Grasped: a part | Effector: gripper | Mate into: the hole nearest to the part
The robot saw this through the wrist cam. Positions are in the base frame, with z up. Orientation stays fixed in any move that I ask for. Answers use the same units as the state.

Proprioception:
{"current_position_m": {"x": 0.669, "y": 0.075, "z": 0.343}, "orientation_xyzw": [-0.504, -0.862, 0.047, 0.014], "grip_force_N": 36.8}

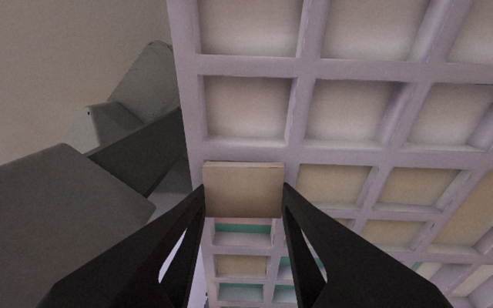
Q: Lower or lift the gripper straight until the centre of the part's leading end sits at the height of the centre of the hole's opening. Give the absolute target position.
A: {"x": 0.669, "y": 0.075, "z": 0.338}

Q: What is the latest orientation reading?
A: [-0.504, -0.862, 0.047, 0.014]
